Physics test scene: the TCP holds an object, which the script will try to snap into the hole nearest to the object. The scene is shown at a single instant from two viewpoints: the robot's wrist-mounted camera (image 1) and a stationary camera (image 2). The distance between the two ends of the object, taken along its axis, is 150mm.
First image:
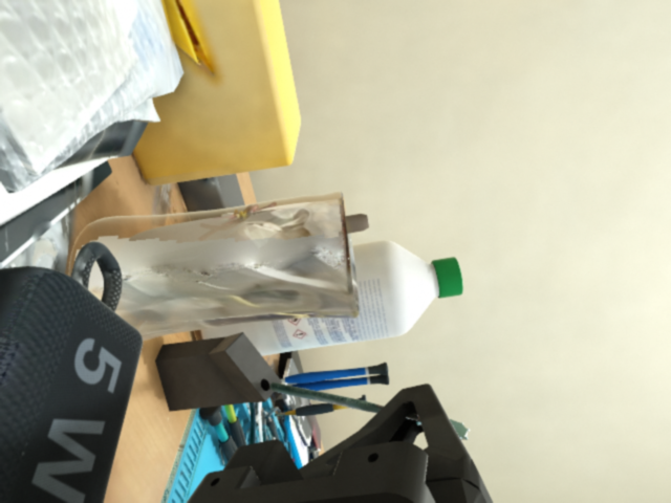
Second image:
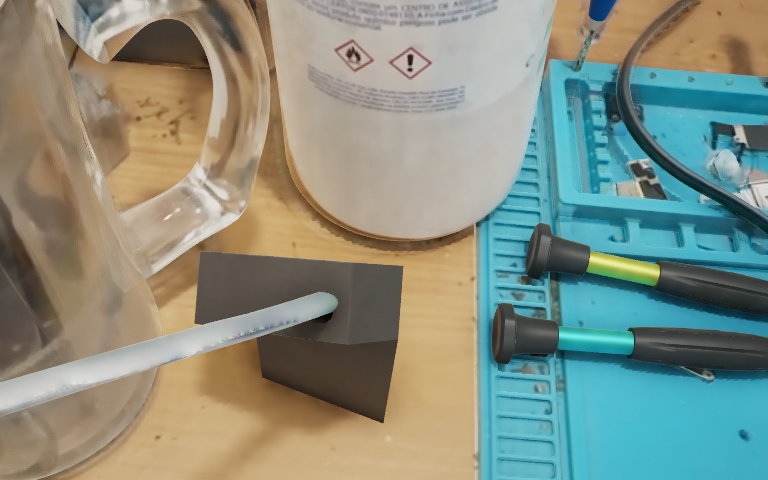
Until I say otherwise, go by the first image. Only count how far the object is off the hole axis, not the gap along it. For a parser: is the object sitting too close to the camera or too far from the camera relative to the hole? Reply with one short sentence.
It is too far from the camera.
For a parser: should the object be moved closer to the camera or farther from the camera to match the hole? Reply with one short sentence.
It should be moved closer to the camera.
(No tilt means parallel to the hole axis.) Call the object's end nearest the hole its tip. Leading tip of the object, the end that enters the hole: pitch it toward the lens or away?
Toward the lens
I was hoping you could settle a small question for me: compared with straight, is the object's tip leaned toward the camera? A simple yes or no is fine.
No
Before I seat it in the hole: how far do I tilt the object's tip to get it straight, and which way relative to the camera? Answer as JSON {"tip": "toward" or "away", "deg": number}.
{"tip": "toward", "deg": 3}
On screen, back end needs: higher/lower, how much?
Higher, 9°
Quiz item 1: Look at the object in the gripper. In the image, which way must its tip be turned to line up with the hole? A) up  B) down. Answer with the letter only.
B
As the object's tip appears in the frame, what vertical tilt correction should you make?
Tip tilted down
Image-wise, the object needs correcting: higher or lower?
Higher
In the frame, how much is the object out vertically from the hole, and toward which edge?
1.4 mm, toward the bottom edge
